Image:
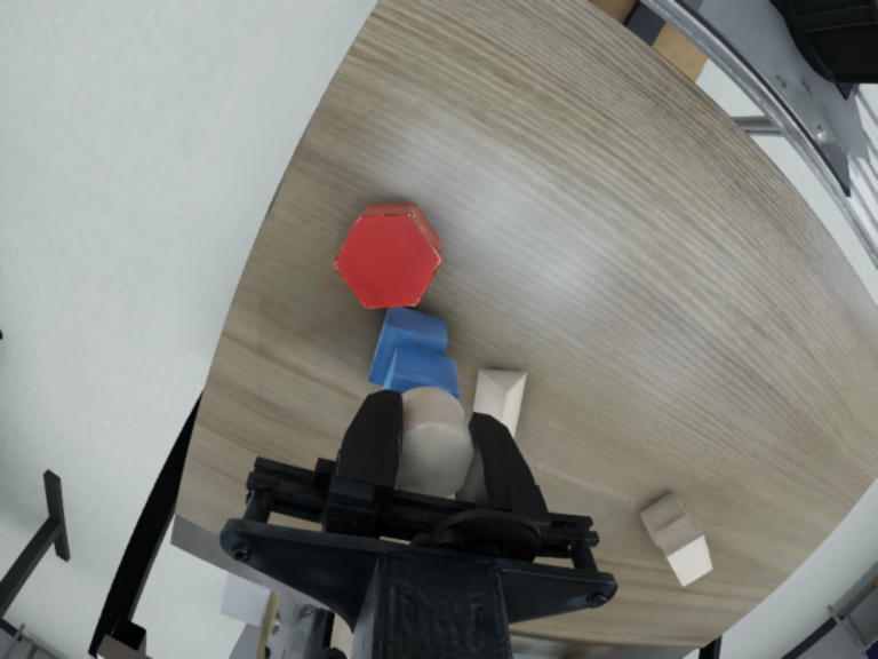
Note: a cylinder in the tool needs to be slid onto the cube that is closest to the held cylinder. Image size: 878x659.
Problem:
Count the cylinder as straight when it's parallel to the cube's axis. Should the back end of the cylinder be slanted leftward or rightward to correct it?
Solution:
It should be slanted leftward.

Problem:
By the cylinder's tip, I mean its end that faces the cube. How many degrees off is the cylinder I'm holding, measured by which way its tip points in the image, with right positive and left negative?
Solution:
-3°

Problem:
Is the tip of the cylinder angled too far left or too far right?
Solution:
Too far left

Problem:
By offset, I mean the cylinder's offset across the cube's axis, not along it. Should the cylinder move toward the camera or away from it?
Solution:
away

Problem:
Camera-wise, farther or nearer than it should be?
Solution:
Nearer

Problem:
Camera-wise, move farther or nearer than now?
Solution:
Farther

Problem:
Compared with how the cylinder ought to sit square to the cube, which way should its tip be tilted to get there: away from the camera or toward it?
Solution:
Toward it

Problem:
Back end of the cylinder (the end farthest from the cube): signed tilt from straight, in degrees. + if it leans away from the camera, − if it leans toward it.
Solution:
-7°

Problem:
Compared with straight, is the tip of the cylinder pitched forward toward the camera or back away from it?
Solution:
The tip is pitched back away from the camera.

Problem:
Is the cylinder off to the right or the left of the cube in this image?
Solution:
The right
